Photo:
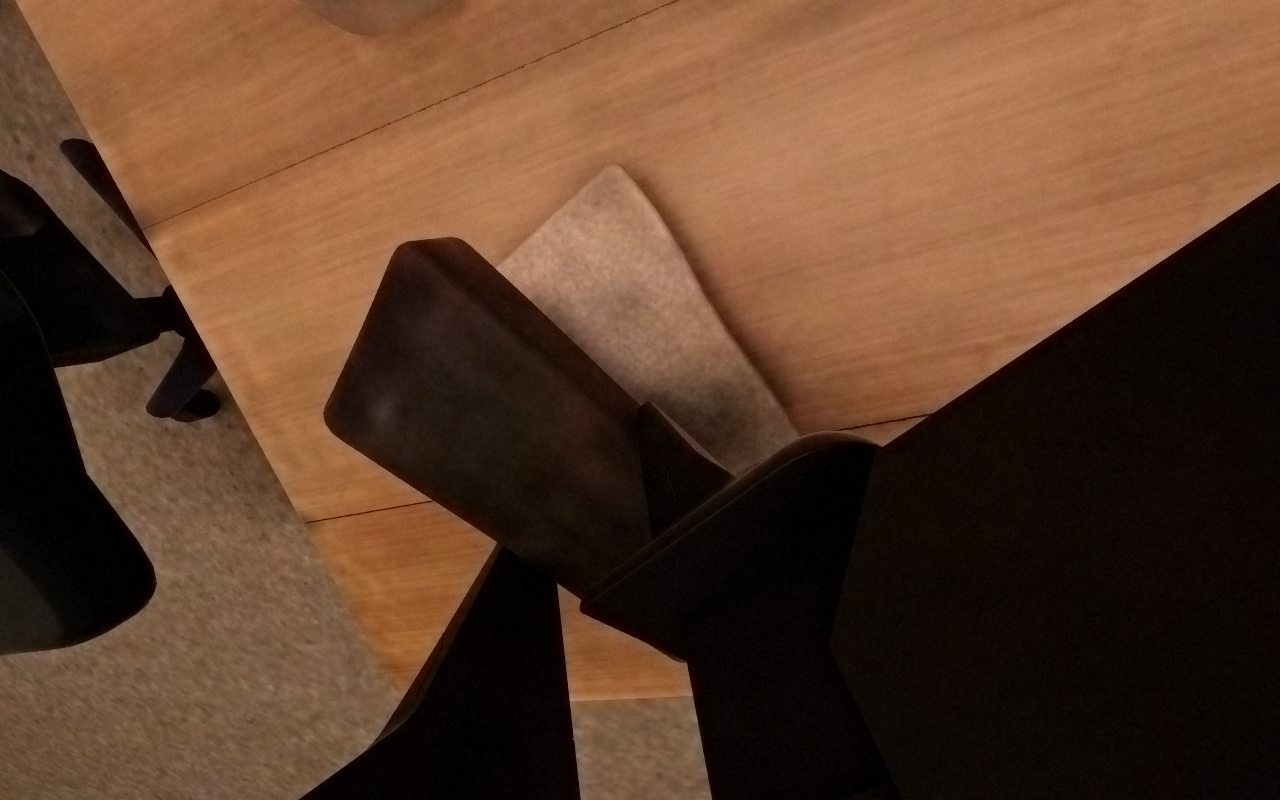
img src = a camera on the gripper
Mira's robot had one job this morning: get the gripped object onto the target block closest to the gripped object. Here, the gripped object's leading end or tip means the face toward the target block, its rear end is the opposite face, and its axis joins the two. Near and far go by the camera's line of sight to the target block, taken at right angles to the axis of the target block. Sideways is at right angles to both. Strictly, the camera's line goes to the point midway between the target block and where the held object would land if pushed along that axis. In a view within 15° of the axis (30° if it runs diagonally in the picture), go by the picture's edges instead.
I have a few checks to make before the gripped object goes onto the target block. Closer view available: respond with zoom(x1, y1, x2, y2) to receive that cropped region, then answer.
zoom(160, 60, 900, 800)
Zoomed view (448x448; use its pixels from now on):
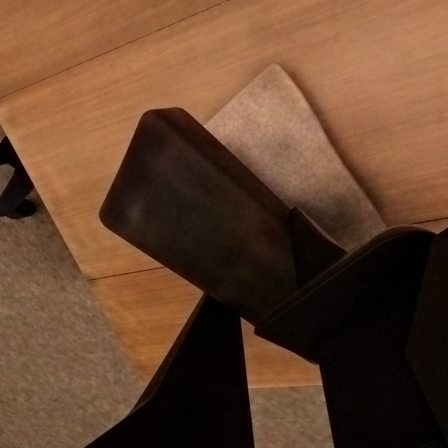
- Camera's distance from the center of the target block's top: 14.8 cm
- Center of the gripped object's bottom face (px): (260, 240)
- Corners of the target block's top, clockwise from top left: (184, 139), (277, 57), (390, 231), (294, 281)
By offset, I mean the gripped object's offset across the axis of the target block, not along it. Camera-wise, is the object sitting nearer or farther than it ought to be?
farther
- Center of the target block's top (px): (287, 185)
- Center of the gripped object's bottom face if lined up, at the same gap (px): (276, 200)
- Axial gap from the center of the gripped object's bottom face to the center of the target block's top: 31.7 mm
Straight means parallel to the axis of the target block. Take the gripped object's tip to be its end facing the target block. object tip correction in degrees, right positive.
11.1
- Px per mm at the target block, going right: 1.7
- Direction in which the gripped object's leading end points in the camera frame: [-0.01, -0.43, 0.90]
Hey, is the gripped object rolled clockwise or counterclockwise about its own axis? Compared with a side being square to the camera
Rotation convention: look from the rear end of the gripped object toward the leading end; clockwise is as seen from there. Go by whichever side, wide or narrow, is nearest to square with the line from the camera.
Clockwise
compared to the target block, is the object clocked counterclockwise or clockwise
counterclockwise
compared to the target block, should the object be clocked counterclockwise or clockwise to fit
clockwise
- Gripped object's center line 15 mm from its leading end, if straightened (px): (252, 255)
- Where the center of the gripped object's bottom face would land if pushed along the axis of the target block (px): (273, 218)
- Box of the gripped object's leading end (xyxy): [137, 114, 366, 321]
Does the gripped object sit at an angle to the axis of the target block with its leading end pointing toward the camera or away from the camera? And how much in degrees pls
Toward, 2.1°
